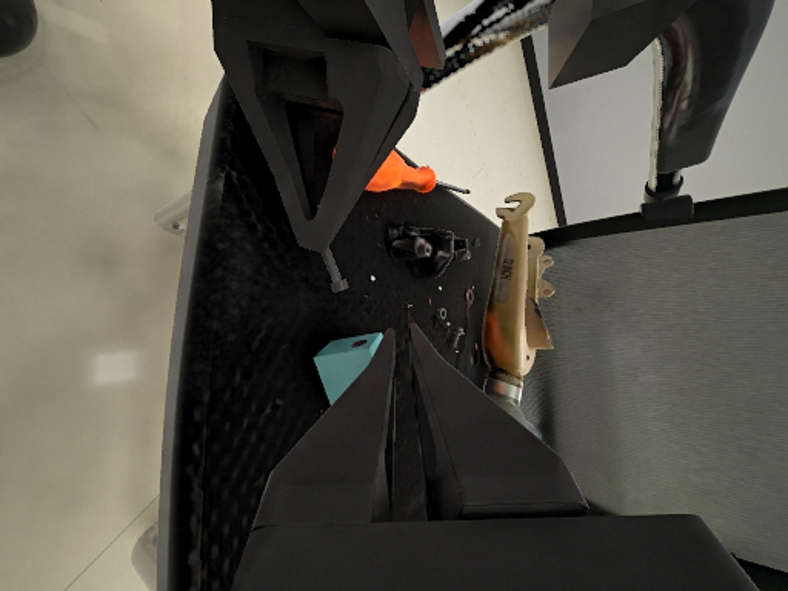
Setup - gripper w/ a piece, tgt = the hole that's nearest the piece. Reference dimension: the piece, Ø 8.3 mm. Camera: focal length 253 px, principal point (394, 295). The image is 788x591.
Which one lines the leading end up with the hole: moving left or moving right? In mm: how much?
Right, 0.4 mm
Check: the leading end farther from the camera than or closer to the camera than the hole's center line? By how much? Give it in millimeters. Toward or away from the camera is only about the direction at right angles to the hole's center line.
Can't tell exactly from this view: somewhere between 2.0 mm closer and 9.0 mm farther. A closer look or another angle would help.
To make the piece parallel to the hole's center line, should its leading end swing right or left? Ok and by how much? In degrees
Left, 4°
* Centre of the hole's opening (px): (359, 343)
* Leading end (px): (341, 290)
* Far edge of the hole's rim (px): (358, 340)
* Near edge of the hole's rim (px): (360, 346)
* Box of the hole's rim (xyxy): [351, 339, 367, 347]
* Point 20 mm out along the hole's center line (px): (348, 309)
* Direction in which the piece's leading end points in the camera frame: [0.34, 0.93, 0.15]
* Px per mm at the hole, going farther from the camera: 0.6
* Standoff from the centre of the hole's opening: 30.4 mm
